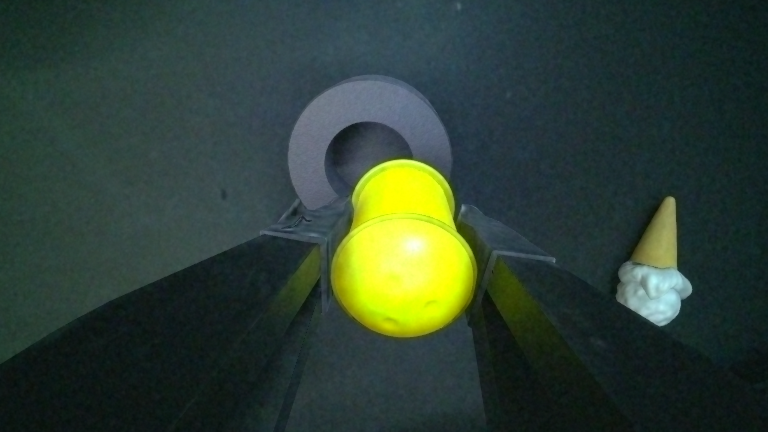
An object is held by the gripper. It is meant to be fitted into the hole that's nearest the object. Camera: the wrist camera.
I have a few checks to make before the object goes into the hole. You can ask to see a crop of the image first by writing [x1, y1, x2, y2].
[220, 70, 540, 390]
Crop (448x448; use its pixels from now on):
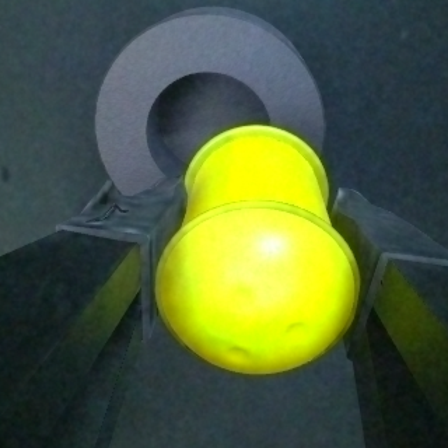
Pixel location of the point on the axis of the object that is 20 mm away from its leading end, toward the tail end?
(255, 233)
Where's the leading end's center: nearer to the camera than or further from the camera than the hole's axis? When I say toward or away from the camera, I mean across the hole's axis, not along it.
Further
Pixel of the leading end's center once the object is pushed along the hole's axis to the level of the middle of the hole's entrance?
(254, 153)
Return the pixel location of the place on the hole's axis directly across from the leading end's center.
(199, 173)
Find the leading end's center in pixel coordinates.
(255, 194)
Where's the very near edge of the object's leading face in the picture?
(264, 124)
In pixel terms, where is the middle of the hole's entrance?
(208, 136)
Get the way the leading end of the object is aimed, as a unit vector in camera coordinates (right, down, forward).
[0.04, -0.41, 0.91]
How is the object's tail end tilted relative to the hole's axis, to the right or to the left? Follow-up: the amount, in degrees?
0°
